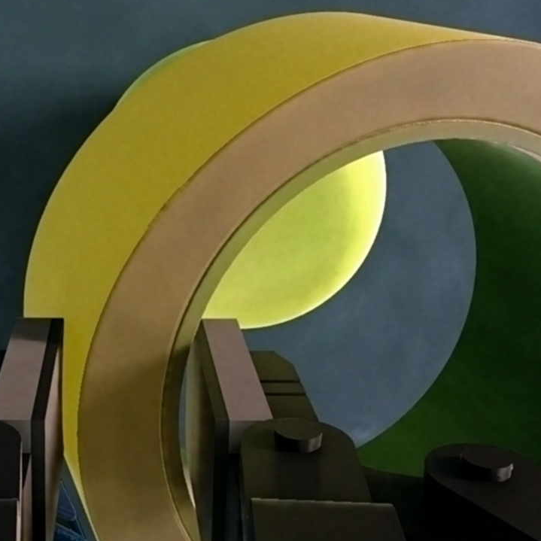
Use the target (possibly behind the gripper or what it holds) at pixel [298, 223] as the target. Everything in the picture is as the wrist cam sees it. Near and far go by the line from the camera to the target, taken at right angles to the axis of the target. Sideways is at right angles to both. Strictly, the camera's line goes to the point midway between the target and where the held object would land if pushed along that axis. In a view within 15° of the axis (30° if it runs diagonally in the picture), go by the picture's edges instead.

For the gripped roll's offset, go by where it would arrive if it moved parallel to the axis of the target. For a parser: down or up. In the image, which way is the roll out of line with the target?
down
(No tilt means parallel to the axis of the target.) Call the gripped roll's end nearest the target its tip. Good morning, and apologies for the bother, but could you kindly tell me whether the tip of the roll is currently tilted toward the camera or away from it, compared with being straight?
Away
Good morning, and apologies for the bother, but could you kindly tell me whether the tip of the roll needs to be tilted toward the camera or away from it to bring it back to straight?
Toward
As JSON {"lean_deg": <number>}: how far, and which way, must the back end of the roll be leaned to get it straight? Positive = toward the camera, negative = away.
{"lean_deg": -3}
